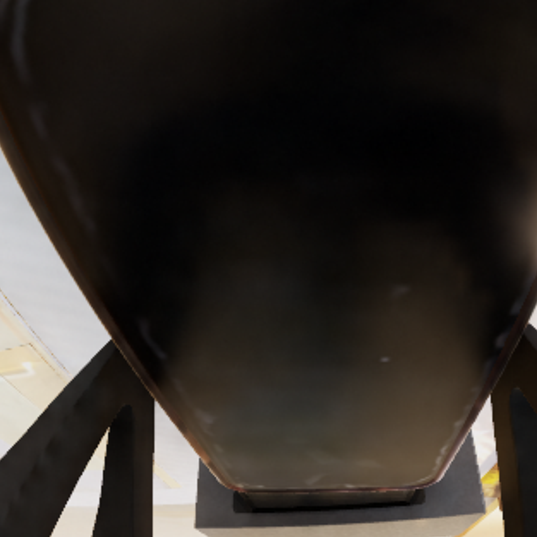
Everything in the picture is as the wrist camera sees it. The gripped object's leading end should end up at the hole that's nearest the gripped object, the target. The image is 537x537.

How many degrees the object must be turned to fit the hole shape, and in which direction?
2° counterclockwise
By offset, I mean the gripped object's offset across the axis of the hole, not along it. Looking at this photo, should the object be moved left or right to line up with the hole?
It should be moved left.
